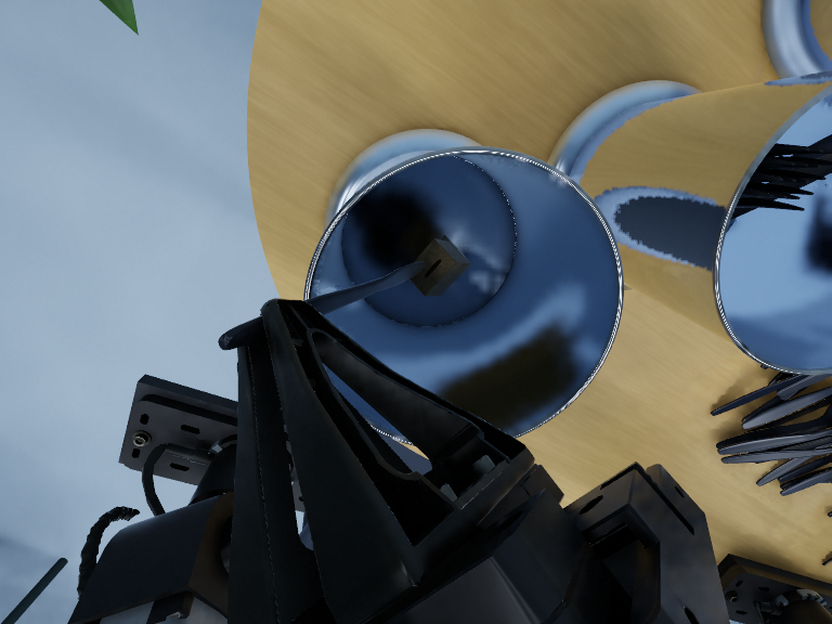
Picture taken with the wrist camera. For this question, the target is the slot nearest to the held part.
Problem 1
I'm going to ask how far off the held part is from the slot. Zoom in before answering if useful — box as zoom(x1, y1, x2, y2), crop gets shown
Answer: zoom(360, 210, 470, 320)
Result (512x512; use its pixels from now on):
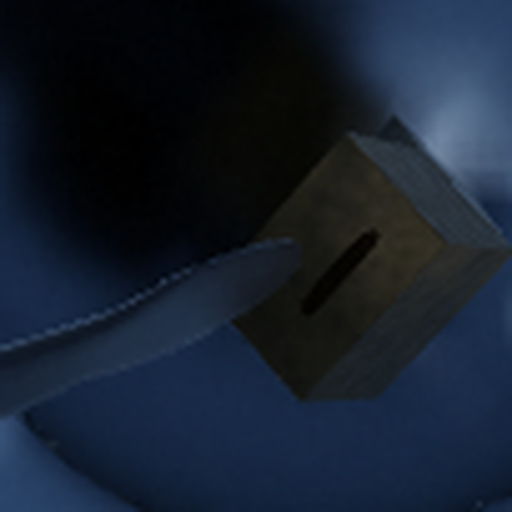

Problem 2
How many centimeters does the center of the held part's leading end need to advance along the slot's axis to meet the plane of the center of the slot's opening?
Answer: 1.16 cm

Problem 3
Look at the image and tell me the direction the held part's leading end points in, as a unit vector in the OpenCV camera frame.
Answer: [0.33, -0.21, 0.92]

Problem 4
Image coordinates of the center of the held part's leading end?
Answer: (287, 271)

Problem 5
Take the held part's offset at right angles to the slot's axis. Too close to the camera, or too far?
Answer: Too far.

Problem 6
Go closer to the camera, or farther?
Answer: Closer.

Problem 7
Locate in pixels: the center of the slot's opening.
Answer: (338, 271)

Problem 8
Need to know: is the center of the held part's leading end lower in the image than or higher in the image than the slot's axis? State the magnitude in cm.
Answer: lower, 0.04 cm

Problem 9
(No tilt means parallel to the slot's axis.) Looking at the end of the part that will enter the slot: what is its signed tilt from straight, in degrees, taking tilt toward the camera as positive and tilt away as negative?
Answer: -8°

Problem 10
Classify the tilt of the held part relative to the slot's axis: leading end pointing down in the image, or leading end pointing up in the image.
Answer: up

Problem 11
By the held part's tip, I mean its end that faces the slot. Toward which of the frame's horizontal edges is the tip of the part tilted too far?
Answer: Toward the top edge
